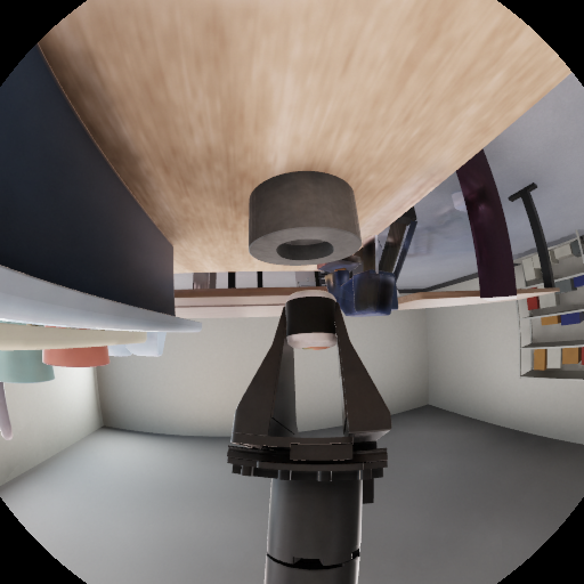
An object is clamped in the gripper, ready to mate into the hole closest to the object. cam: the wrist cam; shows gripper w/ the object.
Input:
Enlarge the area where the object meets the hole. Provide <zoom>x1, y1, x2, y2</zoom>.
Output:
<zoom>220, 220, 390, 390</zoom>
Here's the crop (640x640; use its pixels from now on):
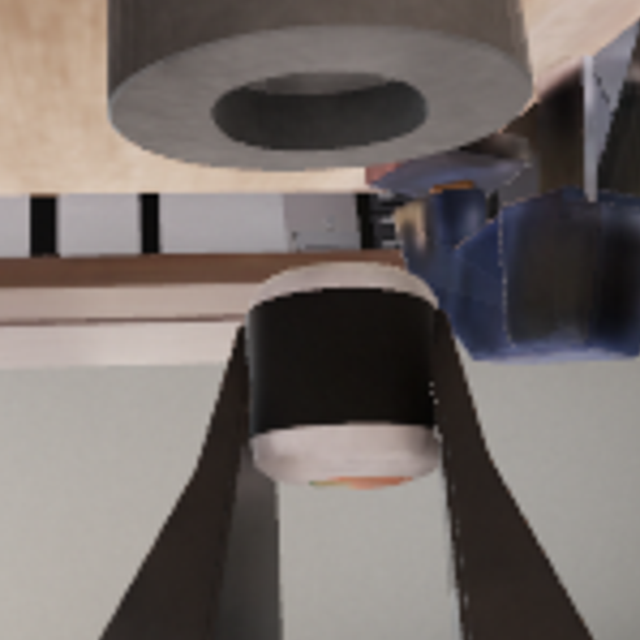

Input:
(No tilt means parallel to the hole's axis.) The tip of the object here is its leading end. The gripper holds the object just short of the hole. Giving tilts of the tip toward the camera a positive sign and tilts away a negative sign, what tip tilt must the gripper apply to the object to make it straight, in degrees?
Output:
+10°

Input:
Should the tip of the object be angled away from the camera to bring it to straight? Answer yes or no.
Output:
no

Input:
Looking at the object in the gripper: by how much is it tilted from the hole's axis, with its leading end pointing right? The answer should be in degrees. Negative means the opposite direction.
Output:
1

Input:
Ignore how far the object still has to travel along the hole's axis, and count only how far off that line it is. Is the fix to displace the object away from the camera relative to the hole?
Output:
No

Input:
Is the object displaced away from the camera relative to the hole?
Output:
Yes

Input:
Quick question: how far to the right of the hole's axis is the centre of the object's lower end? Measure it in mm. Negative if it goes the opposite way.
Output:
2

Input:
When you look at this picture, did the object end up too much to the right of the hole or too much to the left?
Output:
right

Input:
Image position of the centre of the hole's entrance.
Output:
(321, 115)

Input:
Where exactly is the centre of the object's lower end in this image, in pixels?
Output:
(343, 283)

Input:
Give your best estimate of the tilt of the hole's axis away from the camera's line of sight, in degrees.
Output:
71°

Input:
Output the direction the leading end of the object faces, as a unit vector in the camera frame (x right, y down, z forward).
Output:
[-0.02, -0.94, 0.33]

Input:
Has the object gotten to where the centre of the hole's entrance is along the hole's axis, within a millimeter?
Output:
no

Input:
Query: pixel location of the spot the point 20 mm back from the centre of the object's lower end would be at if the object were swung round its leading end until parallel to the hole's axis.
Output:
(350, 399)

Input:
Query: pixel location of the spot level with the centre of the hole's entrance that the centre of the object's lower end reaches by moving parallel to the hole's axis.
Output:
(333, 135)

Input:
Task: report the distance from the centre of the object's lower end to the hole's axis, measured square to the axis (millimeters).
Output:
12 mm
